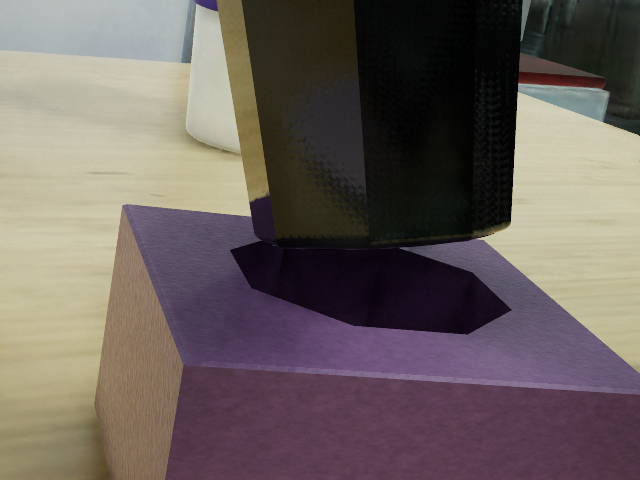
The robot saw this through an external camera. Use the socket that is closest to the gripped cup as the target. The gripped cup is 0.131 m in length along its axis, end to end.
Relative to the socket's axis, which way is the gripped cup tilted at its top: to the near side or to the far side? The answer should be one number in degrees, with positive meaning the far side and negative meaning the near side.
9
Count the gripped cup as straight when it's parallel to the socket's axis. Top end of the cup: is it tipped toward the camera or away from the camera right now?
away
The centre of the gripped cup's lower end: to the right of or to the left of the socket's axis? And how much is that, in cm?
right, 0.06 cm
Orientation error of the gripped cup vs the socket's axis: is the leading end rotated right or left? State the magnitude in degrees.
right, 14°
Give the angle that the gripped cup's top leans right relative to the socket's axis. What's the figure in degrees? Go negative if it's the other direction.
-14
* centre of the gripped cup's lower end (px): (381, 235)
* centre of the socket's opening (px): (369, 279)
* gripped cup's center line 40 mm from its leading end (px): (371, 42)
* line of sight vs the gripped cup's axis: 84°
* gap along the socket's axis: 1.00 cm
